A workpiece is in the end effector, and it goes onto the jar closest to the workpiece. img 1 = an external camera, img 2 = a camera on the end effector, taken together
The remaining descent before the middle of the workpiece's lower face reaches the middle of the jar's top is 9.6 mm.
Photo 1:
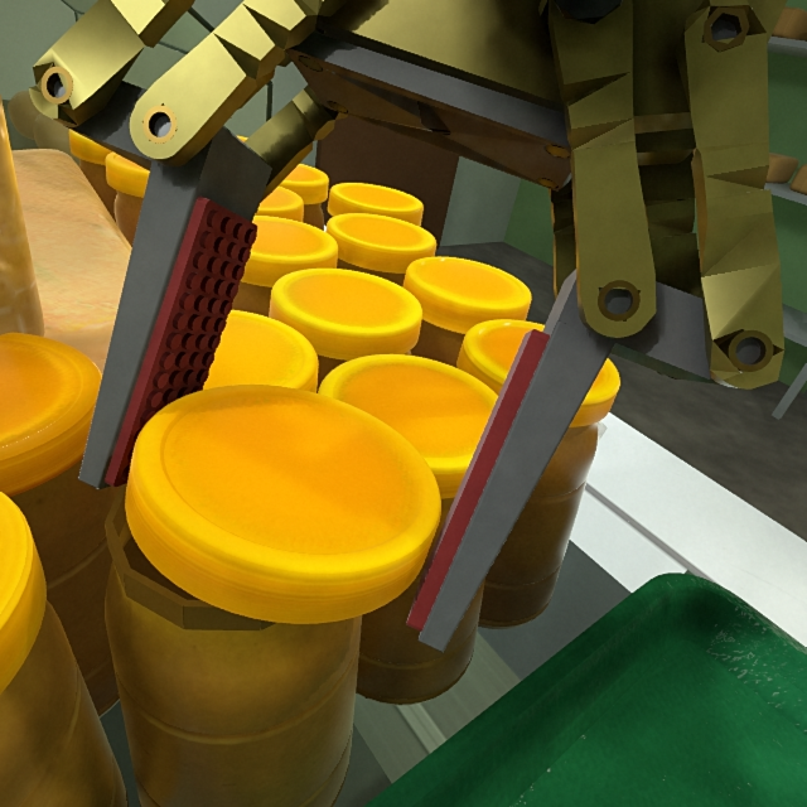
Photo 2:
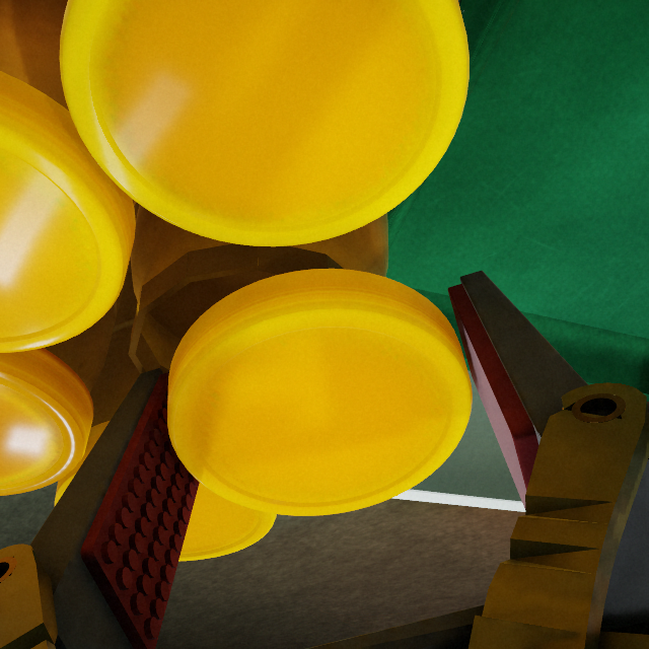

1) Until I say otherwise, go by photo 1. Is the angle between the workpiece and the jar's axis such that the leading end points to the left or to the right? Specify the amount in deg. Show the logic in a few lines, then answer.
Leading end at (289, 500)
10 mm back along its center line: (300, 460)
If it were straight, that would be at (292, 462)
The difference has a component of 7.7 px to the right
At about 5.32 px/mm, that's 7.7 / 5.32 = 1.4 mm
Its rear end leans asin(1.4 / 10) = 8° that way, so its leading end points to the left
Final answer: Left, 8 degrees
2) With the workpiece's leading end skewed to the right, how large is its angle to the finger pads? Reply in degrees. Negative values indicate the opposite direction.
0
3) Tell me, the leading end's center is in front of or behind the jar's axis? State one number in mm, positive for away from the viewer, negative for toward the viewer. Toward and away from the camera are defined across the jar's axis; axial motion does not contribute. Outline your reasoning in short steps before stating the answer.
Photo 1: leading end at (289, 500), jar at (241, 505)
Photo 2: leading end at (317, 388), jar at (256, 355)
Let g be the gap along the axis, d the offset away from photo 1's camera, and s the offset to the right in photo 1
s ≈ 9.6 mm
In photo 1 it looks 0.7 mm out along the axis: 0.71 g + 0.71 d - 0.04 s = 0.7
In photo 2 it looks 6.4 mm out along the axis: 0.78 g - 0.42 d - 0.46 s = 6.4
Solving: g = 9.5 mm, d = -8.0 mm
Final answer: -8.0
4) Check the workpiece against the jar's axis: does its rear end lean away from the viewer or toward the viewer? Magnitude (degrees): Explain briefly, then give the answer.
If it were straight, the workpiece would be seen about 45° from end-on
It's seen about 51° from end-on
Its rear end leans 51 - 45 = 6° away from the viewer, so its leading end points toward the viewer
Final answer: Away, 6 degrees
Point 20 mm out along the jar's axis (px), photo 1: (243, 432)
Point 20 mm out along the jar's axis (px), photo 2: (255, 437)
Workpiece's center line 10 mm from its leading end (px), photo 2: (322, 425)
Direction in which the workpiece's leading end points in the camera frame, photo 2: [-0.10, -0.64, 0.76]
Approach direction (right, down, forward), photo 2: [-0.05, -0.76, 0.65]
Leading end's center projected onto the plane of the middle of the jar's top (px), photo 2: (315, 351)
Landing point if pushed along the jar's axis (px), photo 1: (285, 533)
